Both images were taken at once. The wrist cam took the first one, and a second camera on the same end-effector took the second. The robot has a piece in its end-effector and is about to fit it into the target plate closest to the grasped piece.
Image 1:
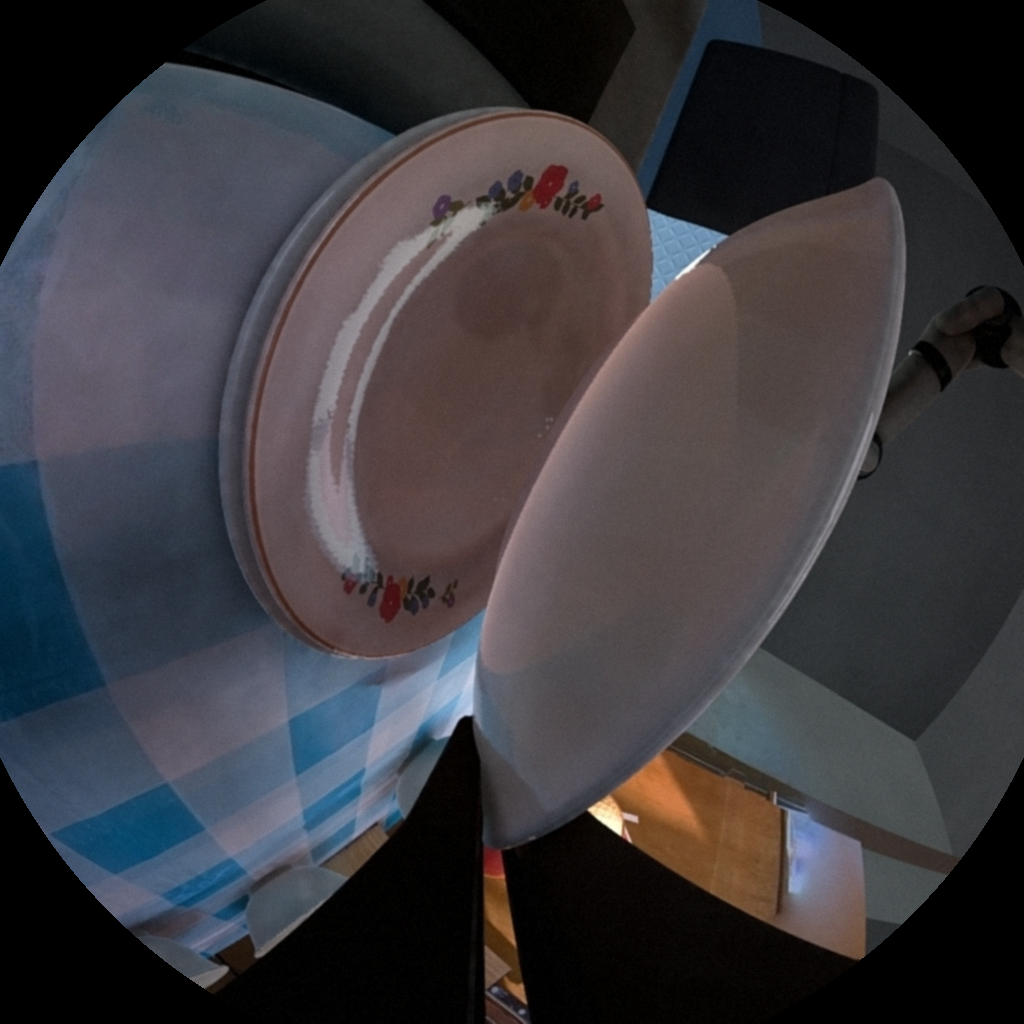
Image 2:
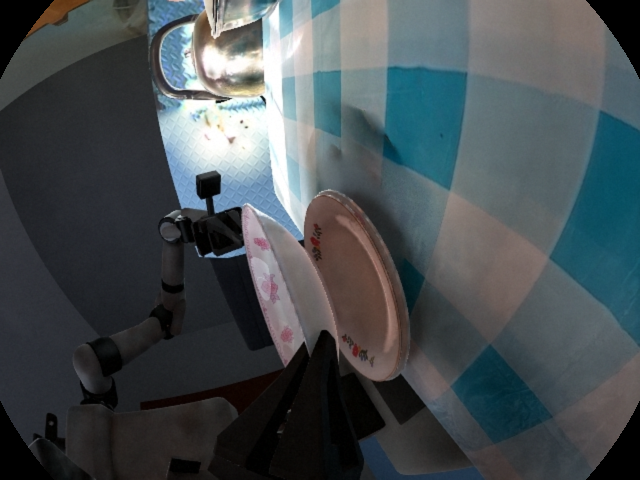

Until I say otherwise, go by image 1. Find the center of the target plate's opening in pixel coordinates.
(531, 430)
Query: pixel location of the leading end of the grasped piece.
(614, 469)
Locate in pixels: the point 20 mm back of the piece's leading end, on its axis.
(674, 505)
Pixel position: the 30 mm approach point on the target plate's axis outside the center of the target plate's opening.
(618, 474)
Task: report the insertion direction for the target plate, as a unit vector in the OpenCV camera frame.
[-0.80, -0.48, 0.37]
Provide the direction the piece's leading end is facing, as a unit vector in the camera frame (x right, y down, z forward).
[-0.75, -0.52, 0.40]
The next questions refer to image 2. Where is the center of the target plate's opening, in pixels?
(340, 290)
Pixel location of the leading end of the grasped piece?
(309, 300)
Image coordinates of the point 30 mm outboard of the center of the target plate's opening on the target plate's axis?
(308, 301)
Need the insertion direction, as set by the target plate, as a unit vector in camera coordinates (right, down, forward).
[0.92, -0.25, 0.32]
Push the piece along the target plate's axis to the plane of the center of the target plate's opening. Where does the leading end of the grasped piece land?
(339, 289)
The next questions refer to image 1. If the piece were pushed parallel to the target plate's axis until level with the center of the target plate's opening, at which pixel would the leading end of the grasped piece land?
(533, 429)
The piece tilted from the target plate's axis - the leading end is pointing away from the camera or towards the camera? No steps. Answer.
away
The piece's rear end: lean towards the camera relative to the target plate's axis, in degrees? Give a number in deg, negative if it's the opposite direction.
3
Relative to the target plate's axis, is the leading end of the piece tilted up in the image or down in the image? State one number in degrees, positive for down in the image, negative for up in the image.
-3
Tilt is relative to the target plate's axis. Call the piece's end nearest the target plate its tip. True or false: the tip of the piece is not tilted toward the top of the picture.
False
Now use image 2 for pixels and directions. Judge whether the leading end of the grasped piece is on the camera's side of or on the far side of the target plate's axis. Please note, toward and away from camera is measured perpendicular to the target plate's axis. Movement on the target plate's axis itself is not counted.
far side
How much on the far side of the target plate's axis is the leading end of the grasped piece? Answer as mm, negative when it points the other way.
1.4
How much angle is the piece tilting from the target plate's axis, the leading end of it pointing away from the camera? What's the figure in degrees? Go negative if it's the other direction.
4
